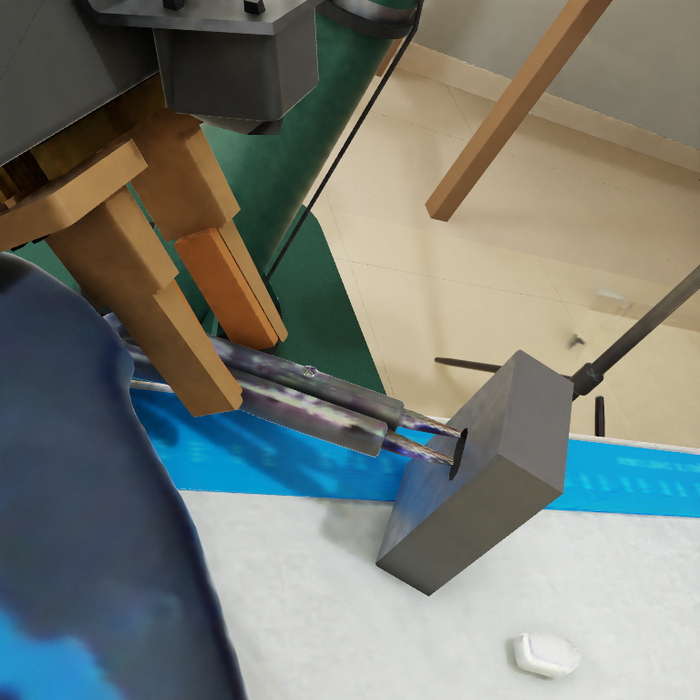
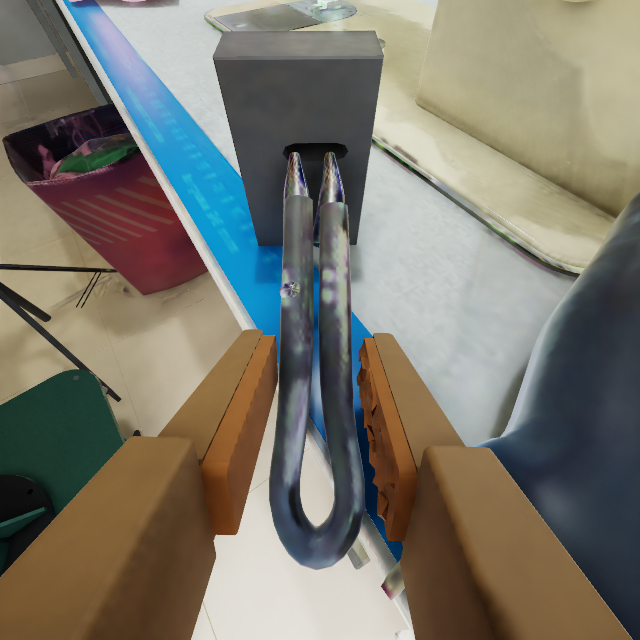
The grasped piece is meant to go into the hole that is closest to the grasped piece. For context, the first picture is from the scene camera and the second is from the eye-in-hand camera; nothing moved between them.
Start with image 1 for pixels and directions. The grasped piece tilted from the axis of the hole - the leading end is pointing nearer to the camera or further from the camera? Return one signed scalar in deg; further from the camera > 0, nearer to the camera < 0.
-13
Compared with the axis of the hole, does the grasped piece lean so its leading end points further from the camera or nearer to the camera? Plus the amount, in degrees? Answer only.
nearer, 13°
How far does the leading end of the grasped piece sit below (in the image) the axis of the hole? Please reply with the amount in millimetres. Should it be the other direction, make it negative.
-1
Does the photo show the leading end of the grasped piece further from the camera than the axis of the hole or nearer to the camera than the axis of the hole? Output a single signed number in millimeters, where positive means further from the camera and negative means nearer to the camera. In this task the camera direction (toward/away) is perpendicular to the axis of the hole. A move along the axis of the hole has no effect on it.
0
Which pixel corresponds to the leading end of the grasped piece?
[457, 448]
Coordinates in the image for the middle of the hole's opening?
[458, 453]
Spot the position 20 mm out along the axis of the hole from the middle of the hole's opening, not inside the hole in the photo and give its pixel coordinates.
[391, 412]
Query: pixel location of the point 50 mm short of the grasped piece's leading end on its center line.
[271, 384]
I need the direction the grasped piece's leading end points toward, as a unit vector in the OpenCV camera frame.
[0.94, 0.32, -0.11]
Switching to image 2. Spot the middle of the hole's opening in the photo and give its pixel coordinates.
[315, 152]
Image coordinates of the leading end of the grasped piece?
[312, 152]
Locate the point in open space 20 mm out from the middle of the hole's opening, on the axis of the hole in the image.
[316, 197]
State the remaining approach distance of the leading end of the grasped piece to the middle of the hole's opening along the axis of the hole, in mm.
1 mm
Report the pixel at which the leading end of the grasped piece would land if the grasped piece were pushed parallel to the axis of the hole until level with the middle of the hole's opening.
[312, 151]
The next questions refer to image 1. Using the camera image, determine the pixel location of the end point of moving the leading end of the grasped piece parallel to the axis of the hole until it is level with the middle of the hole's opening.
[459, 450]
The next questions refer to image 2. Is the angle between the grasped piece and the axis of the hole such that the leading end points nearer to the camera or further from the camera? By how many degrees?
nearer, 18°
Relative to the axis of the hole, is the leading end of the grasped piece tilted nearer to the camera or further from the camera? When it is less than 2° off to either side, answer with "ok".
nearer
